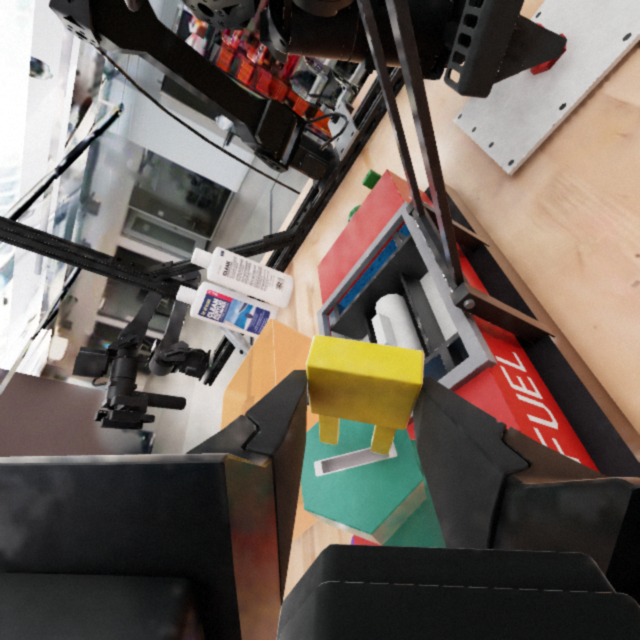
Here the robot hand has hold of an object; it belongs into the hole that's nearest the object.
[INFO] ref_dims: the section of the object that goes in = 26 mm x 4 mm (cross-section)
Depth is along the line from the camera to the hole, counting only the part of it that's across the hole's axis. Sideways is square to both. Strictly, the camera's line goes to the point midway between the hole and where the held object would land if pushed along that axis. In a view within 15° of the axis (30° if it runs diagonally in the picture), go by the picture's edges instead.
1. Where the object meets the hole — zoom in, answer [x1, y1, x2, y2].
[180, 300, 410, 530]
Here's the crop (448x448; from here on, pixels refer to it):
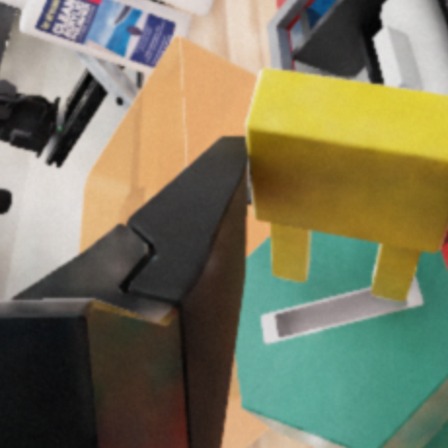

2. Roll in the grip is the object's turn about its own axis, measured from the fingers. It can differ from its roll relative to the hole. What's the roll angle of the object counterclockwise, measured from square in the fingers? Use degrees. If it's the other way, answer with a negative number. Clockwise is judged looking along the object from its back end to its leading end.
-9.8

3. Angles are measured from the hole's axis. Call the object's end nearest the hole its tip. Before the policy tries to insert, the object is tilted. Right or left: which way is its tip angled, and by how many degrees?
Left, 13.4 degrees

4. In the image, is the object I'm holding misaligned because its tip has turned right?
No

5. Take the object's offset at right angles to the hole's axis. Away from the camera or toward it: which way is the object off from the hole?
away

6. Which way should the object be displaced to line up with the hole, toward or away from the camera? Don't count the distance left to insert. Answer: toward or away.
toward

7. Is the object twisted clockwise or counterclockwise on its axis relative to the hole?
clockwise

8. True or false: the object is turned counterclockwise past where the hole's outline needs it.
False
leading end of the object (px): (338, 286)
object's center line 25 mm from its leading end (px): (346, 230)
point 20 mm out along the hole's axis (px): (319, 275)
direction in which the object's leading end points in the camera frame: [0.02, 0.65, 0.76]
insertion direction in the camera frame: [0.26, 0.59, 0.77]
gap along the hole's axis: 4.3 mm
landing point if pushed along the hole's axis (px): (342, 293)
